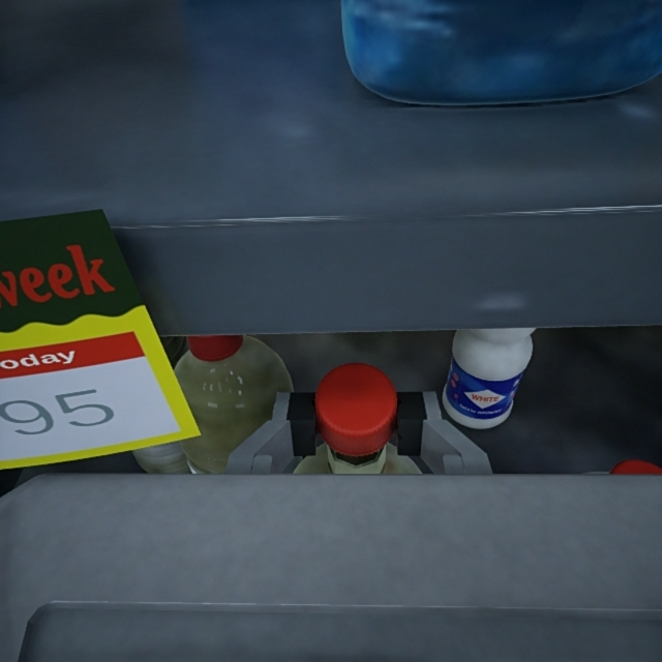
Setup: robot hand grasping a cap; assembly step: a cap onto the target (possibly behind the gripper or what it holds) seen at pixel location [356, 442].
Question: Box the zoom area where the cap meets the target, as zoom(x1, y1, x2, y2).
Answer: zoom(250, 360, 450, 560)
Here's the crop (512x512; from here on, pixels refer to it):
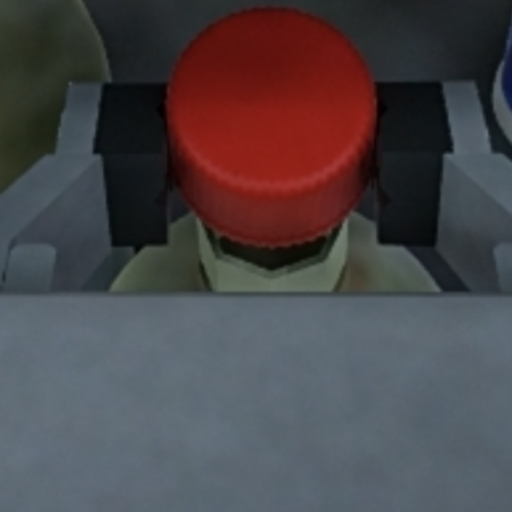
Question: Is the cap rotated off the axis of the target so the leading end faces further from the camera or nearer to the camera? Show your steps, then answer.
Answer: Leading end at (271, 147)
10 mm back along its center line: (270, 120)
If it were straight, that would be at (270, 106)
The difference has a component of 12.7 px nearer to the camera
At about 5.6 px/mm, that's 12.7 / 5.6 = 2.3 mm
Its top leans asin(2.3 / 10) = 13° that way, so its leading end points further from the camera
=> further
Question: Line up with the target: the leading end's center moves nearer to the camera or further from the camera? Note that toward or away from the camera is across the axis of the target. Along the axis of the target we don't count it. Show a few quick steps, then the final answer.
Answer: Leading end at (271, 147), target at (272, 211)
Gap along the axis ≈ 27.6 mm
Pushed straight on, it lands at (273, 247)
Its miss has a component of 35.2 px nearer to the camera
Scale that way ≈ 5.22 px/mm
Offset = 35.2 / 5.22 = 6.7 mm
=> further
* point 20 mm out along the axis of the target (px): (271, 141)
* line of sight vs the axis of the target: 33 degrees
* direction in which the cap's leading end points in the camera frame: [0.05, 0.54, 0.84]
